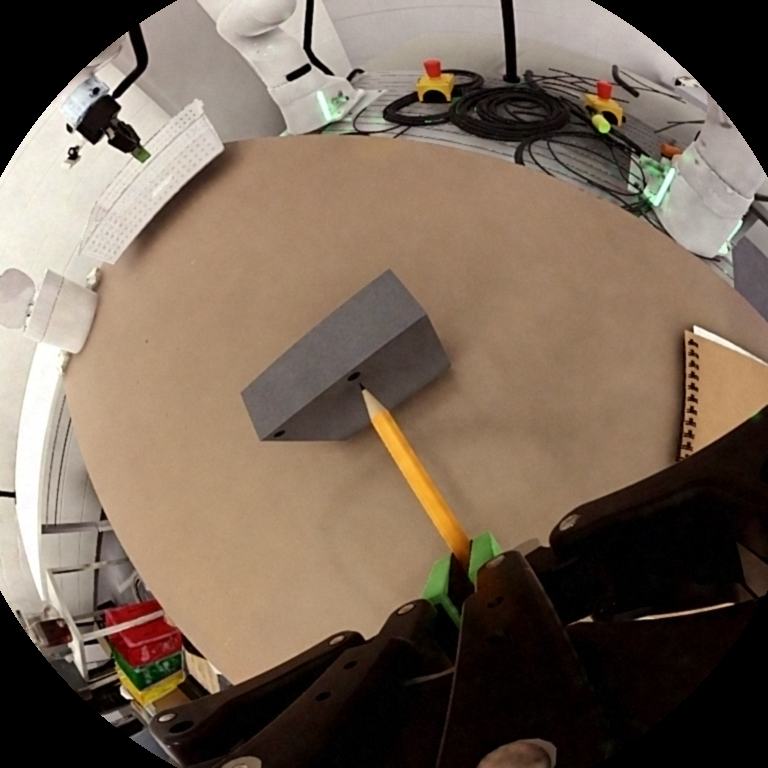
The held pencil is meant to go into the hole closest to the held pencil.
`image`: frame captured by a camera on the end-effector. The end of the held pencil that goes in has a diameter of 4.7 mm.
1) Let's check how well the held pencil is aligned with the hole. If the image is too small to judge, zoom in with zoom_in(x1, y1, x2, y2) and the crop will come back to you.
zoom_in(320, 340, 420, 440)
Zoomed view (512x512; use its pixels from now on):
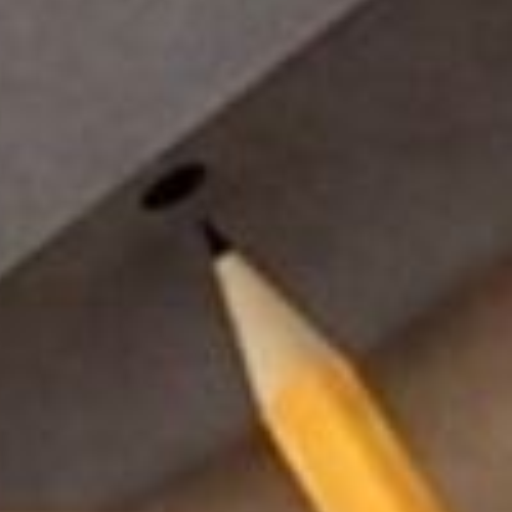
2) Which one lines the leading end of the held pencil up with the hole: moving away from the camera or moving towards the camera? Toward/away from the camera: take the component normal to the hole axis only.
Towards
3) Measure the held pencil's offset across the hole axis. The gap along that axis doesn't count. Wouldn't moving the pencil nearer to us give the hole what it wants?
Yes
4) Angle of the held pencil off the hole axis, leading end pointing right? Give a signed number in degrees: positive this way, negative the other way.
0
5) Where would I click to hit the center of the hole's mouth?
(174, 186)
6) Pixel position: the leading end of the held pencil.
(201, 217)
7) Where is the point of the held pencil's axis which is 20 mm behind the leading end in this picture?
(332, 434)
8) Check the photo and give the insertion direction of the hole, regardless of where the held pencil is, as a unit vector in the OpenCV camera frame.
[-0.52, -0.80, 0.31]
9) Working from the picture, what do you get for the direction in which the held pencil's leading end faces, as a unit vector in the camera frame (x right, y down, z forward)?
[-0.51, -0.80, 0.32]
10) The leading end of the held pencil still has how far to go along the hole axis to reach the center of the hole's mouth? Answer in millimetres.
1.9 mm
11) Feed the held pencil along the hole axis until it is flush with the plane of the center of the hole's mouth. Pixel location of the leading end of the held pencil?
(189, 197)
